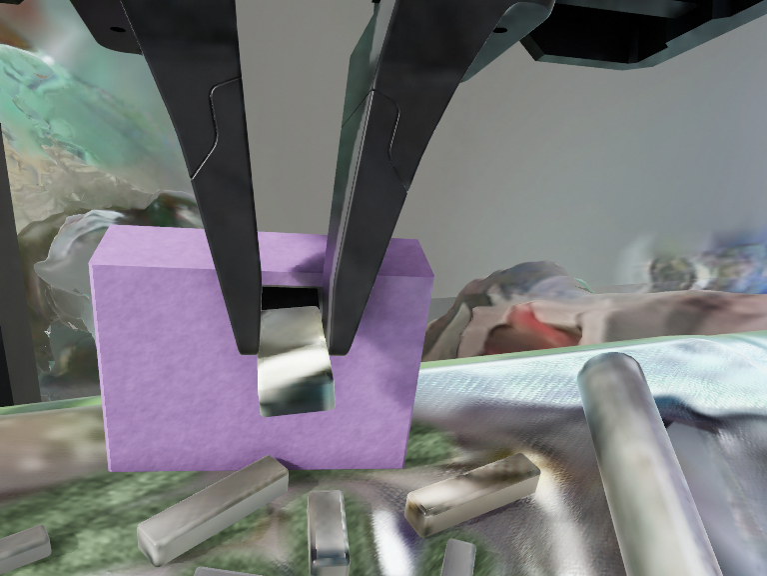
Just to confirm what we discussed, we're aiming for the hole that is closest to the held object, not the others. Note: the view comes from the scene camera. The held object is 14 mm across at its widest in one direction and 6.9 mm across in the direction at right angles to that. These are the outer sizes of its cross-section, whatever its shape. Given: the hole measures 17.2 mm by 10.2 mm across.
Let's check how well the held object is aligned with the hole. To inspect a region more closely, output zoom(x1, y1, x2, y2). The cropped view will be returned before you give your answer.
zoom(190, 210, 430, 450)
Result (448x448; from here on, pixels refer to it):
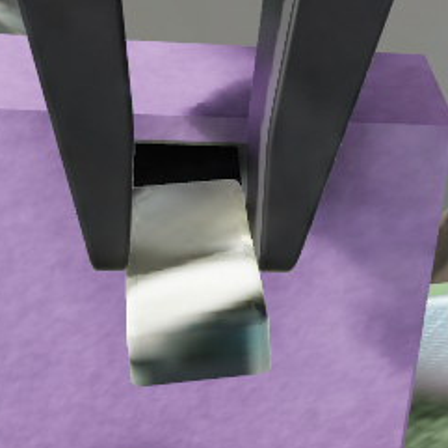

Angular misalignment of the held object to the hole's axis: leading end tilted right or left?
Left

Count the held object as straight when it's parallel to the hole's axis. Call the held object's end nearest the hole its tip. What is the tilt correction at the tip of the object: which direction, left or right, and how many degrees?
Right, 2.0°

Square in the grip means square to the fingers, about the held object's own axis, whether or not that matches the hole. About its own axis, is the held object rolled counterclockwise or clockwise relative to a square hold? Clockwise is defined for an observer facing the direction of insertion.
Counterclockwise

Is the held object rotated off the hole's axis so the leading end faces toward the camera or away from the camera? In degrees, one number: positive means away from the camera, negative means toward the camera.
4.5

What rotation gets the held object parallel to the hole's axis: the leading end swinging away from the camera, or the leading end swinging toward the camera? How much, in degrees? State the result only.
Toward, 4.5°

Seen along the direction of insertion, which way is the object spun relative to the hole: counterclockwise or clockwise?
It's spun counterclockwise.

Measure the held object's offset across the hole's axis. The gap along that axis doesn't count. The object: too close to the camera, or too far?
Too close

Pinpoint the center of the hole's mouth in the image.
(181, 179)

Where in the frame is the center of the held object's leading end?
(184, 205)

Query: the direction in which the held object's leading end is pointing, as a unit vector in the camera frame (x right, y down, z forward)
[-0.17, -0.39, 0.91]

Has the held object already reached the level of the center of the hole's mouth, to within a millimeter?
No

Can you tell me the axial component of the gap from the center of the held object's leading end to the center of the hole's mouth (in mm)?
9.2 mm

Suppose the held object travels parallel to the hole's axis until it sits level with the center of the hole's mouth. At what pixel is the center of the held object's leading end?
(183, 169)

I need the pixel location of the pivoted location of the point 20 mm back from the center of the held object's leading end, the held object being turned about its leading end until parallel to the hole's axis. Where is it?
(187, 298)
